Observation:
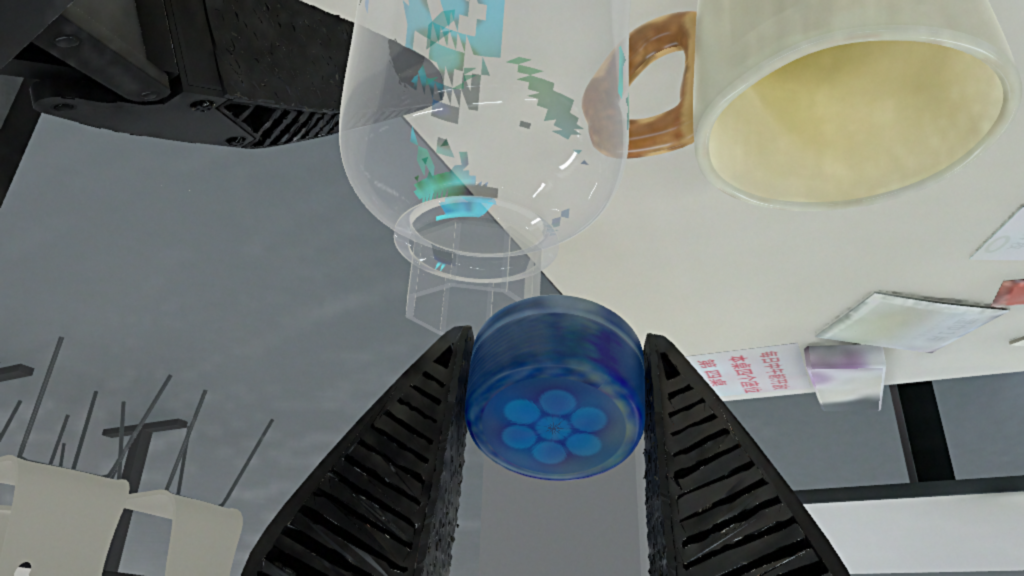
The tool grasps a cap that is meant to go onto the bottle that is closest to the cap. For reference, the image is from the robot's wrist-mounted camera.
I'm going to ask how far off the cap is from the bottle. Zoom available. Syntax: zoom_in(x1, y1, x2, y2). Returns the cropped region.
zoom_in(330, 136, 770, 576)
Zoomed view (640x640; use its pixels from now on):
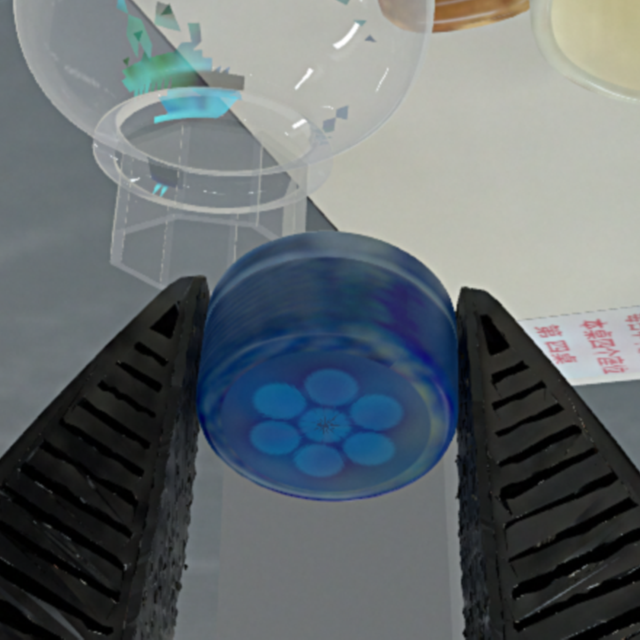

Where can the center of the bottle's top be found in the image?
(204, 258)

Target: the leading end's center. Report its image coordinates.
(330, 324)

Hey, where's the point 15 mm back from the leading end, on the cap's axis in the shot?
(325, 415)

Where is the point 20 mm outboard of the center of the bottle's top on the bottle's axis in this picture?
(192, 410)

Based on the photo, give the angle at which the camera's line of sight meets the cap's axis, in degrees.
44 deg

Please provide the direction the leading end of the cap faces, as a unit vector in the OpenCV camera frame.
[0.09, -0.62, 0.78]

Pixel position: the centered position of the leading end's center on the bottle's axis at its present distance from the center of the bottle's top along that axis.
(200, 314)

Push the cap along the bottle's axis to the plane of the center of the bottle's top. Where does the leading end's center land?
(332, 269)

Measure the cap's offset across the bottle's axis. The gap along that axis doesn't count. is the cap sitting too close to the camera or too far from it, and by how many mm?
too far from the camera, 1.3 mm

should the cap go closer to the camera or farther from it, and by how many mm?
closer to the camera, 1.3 mm

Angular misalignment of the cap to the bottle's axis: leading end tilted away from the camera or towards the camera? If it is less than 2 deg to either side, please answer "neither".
Away

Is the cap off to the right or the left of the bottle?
It's off to the right.

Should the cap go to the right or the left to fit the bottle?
It should go to the left.
